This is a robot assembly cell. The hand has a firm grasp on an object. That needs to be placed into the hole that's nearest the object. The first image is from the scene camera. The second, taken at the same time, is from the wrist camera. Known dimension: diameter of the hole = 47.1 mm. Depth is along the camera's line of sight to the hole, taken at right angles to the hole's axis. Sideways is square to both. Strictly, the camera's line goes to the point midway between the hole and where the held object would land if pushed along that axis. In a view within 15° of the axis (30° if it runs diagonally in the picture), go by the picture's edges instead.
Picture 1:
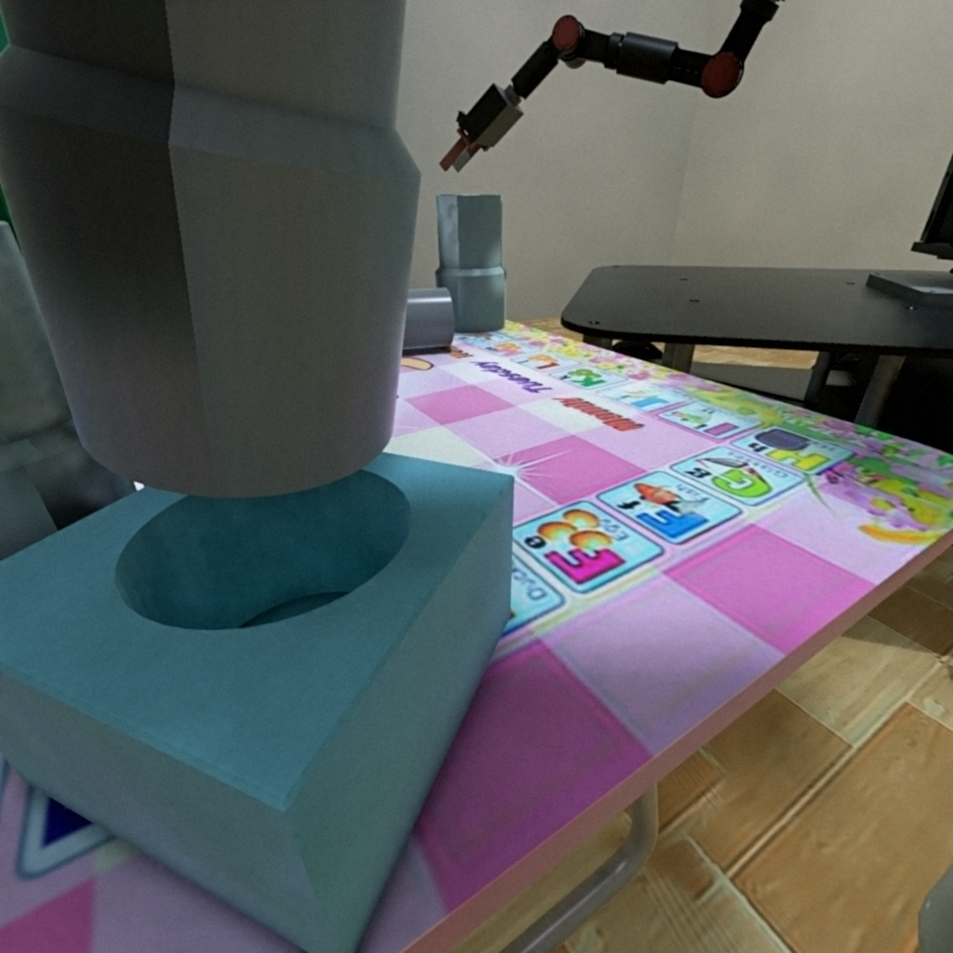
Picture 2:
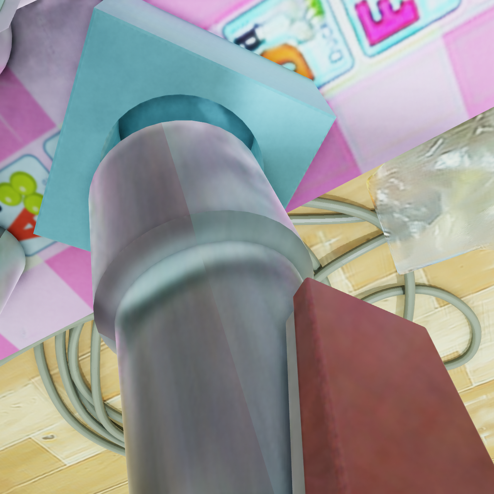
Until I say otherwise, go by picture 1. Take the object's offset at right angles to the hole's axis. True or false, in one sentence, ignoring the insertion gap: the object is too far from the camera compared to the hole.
True, it is too far from the camera.
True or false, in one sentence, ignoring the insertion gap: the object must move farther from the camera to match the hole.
False, it must not move farther from the camera.
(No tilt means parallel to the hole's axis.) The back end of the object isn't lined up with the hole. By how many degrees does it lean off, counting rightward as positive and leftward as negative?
+7.8°
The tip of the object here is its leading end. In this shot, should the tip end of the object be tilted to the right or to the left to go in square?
It should be tilted to the right.
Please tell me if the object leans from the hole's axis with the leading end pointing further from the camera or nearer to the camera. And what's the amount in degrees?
further, 10.2°
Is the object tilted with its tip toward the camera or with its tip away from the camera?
It's tilted 10.2° with its tip away from the camera.
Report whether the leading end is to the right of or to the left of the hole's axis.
right
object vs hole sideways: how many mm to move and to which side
1.0 mm, left
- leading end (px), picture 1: (253, 410)
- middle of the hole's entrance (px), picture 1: (275, 527)
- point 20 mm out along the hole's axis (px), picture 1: (248, 420)
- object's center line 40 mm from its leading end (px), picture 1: (229, 96)
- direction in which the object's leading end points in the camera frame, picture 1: [-0.19, 0.81, 0.56]
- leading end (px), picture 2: (179, 202)
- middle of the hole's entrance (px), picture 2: (183, 176)
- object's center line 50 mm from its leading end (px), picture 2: (224, 355)
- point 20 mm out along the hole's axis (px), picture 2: (180, 209)
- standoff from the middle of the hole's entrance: 0.0206 m
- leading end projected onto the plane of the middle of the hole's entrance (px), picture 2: (183, 168)
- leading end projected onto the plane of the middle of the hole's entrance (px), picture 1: (279, 519)
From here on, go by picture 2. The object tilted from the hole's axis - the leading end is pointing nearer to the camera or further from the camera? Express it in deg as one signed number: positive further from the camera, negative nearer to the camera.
-4.4
